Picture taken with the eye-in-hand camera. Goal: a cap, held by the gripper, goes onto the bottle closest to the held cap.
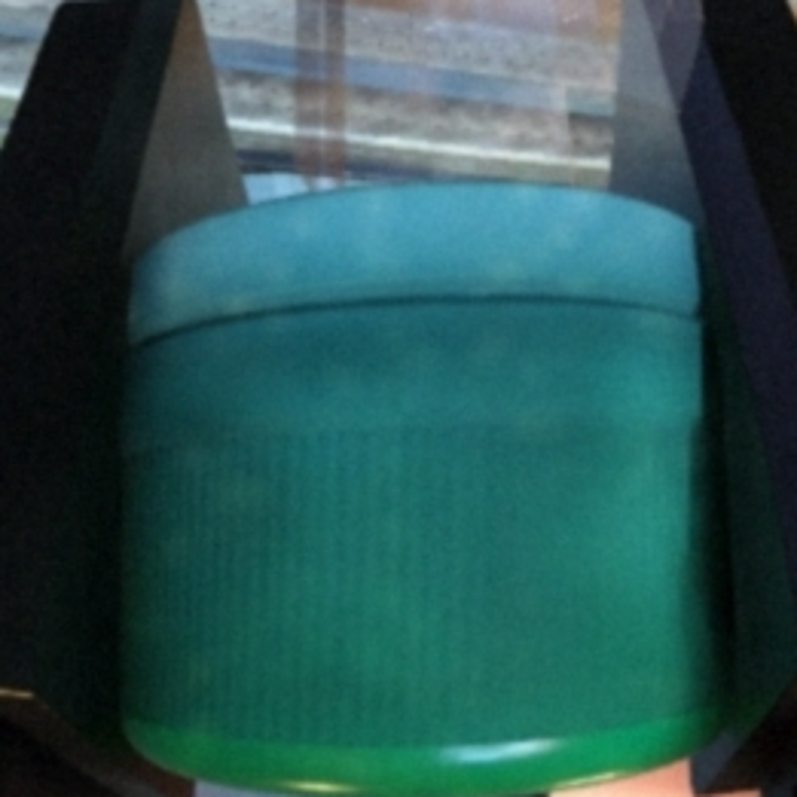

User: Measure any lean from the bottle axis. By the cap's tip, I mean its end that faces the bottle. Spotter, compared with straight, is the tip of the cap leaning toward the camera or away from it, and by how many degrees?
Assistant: Away from the camera, 3°
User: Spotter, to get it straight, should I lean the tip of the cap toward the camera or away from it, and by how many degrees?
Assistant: Toward the camera, 3°
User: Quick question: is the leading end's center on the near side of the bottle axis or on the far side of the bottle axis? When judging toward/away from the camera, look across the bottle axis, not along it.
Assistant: Near side
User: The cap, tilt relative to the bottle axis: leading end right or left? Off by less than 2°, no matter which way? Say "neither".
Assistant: neither
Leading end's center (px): (421, 288)
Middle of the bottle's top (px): (509, 179)
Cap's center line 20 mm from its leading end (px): (429, 744)
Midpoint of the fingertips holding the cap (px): (419, 93)
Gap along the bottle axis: 6 mm
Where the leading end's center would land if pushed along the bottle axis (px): (417, 172)
